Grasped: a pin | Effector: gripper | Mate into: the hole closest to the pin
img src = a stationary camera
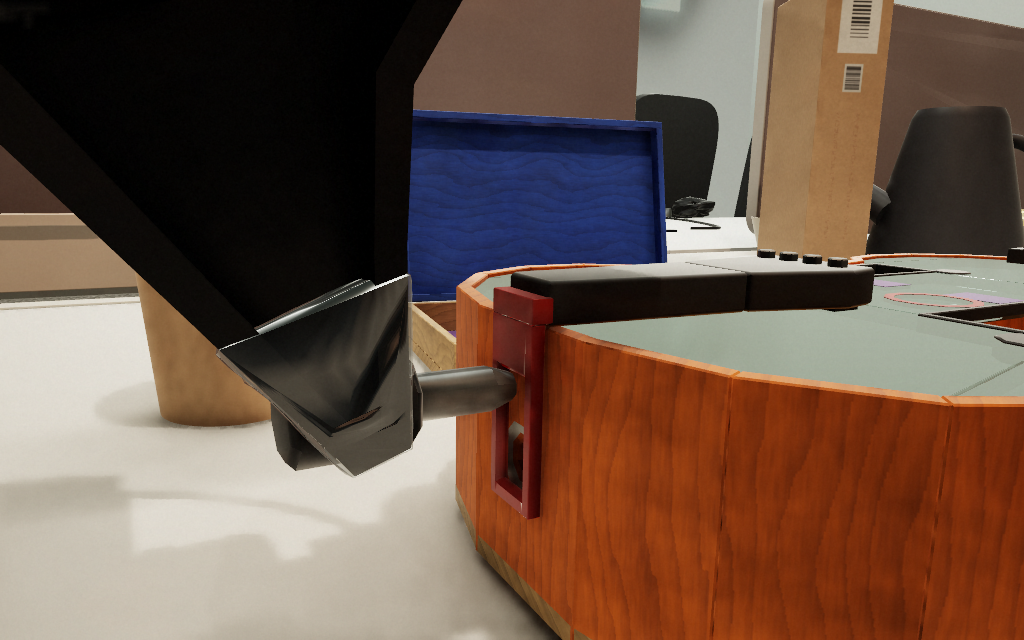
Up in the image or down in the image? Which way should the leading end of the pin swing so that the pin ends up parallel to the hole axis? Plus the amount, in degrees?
up, 1°

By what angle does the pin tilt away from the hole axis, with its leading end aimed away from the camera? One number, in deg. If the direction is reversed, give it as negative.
1

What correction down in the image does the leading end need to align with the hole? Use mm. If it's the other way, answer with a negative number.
9

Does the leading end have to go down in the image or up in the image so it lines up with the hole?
down

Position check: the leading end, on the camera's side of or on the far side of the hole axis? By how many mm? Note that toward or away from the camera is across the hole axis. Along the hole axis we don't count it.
camera's side, 7 mm
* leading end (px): [511, 385]
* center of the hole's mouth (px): [509, 430]
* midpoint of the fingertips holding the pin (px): [356, 452]
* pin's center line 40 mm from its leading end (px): [298, 412]
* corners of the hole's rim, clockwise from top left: [498, 364], [523, 377], [521, 497], [496, 478]
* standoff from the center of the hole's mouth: 2 mm
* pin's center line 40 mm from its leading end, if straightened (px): [297, 415]
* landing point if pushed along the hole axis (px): [519, 384]
